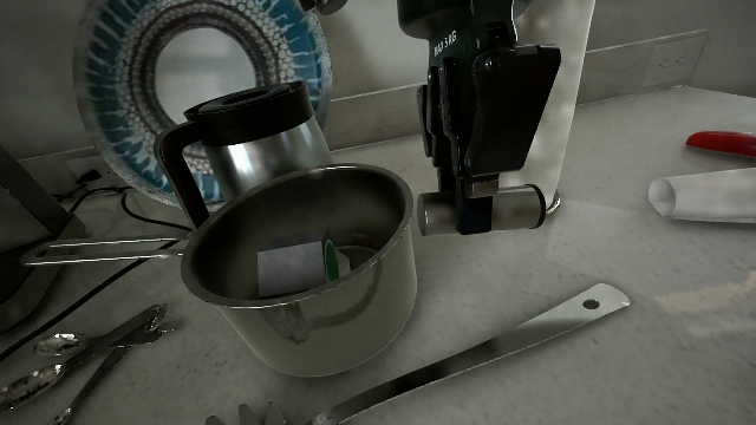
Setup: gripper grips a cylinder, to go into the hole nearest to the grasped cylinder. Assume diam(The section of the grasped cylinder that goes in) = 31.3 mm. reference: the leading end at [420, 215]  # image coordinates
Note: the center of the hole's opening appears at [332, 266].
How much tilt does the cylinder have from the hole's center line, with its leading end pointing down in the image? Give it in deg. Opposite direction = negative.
-5.4

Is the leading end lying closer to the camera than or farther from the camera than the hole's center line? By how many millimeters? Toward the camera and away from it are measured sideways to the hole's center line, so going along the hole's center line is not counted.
Can't tell exactly from this view: somewhere between 13.0 mm closer and 3.0 mm farther. A closer look or another angle would help.

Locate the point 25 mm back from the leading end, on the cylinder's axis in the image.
[455, 212]

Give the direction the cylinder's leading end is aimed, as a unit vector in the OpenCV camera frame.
[-1.00, 0.08, -0.02]

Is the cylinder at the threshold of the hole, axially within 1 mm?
No

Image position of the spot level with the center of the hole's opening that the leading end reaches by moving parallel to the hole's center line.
[325, 232]
